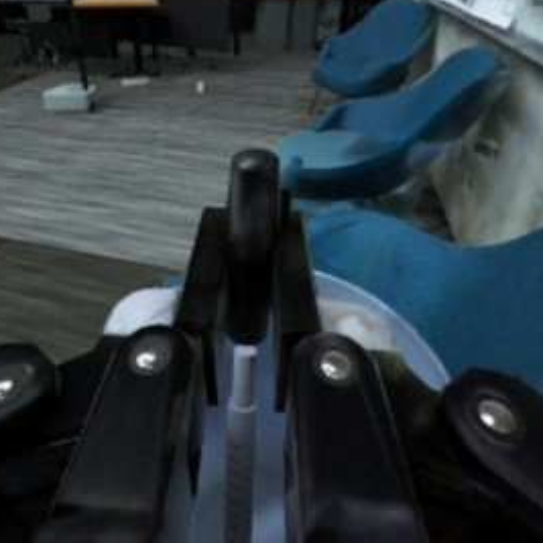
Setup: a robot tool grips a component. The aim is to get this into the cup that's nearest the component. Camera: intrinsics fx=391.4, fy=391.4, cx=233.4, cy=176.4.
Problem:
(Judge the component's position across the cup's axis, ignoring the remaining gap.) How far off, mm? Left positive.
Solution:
9.4 mm
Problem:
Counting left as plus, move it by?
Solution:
-9.4 mm
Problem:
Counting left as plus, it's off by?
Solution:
9.4 mm
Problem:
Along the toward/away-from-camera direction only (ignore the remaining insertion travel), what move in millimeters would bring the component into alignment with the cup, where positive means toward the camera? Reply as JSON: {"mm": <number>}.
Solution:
{"mm": 8.0}
